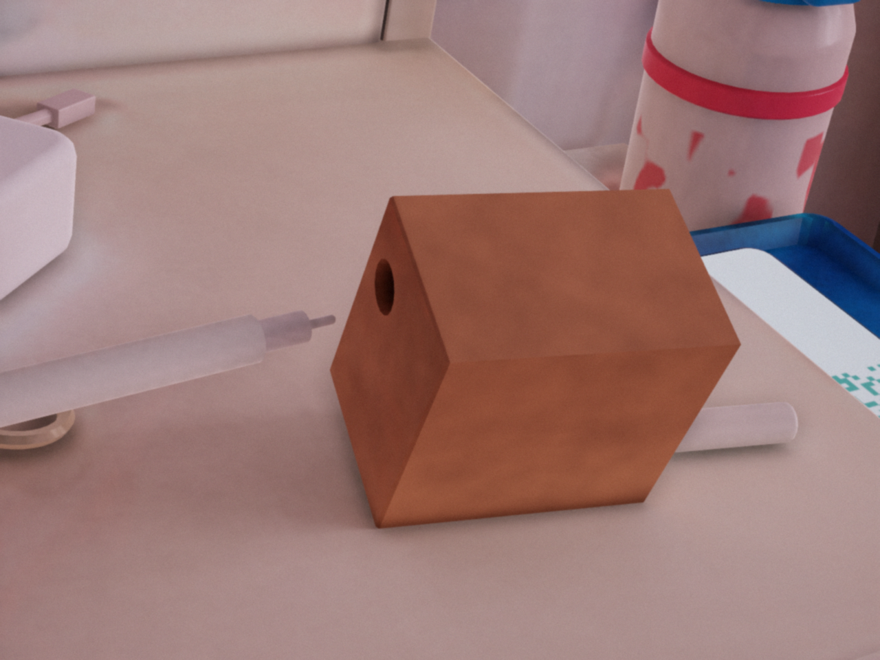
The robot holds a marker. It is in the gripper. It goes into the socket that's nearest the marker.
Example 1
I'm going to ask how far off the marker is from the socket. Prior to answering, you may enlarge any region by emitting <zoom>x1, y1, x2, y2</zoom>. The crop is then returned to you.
<zoom>140, 140, 470, 470</zoom>
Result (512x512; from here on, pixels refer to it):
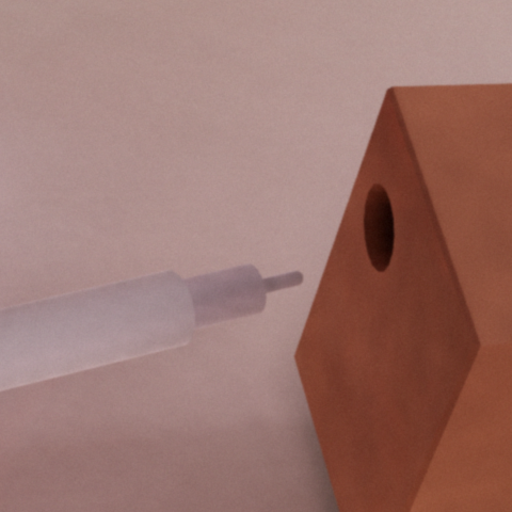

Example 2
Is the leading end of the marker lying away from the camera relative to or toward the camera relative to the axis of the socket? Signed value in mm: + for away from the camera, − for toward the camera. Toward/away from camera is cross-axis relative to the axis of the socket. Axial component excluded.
-1.1

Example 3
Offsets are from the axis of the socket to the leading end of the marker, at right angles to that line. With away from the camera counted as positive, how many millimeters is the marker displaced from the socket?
-1.1 mm

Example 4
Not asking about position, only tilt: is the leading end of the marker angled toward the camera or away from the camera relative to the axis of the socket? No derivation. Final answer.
away

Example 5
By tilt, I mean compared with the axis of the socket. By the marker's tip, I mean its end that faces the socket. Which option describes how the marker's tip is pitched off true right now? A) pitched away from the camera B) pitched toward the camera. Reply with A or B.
A
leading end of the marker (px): (302,276)
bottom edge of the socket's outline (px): (381,272)
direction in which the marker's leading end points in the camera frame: [0.82, -0.21, 0.54]
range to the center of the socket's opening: 30.7 cm
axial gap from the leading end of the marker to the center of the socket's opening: 9.5 mm
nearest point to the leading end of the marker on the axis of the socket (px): (296,231)
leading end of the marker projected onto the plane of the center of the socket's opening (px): (384,272)
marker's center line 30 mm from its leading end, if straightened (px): (30,290)
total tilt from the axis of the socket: 15°
